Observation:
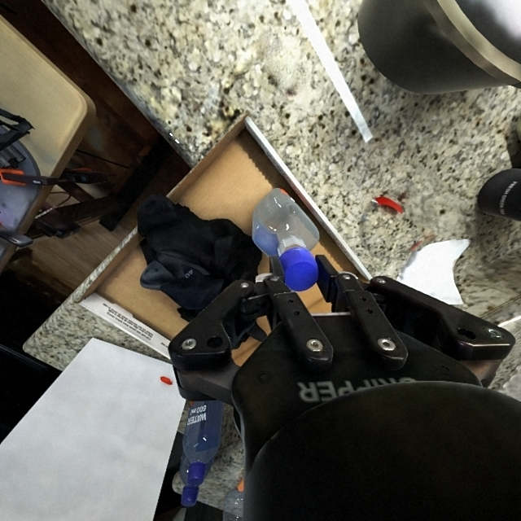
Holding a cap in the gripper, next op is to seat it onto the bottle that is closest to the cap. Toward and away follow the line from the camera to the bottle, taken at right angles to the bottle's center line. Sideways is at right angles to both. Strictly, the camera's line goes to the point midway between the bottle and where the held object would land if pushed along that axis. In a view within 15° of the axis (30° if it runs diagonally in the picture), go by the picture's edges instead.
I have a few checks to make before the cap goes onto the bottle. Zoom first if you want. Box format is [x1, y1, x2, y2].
[250, 220, 350, 320]
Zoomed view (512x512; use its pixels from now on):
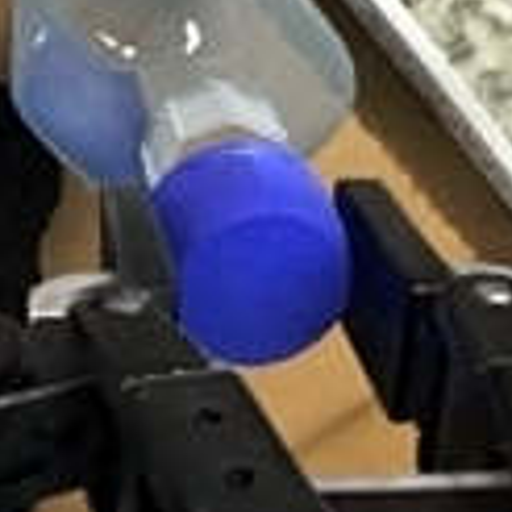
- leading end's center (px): (233, 229)
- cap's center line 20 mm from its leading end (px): (259, 287)
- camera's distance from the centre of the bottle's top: 18.5 cm
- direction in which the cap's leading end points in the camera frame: [-0.04, -0.40, 0.91]
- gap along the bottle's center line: 10.6 mm
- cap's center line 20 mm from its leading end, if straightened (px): (258, 290)
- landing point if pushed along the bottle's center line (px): (222, 202)
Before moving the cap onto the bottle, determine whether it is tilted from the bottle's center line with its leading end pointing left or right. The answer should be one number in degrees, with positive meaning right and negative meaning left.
-1.1
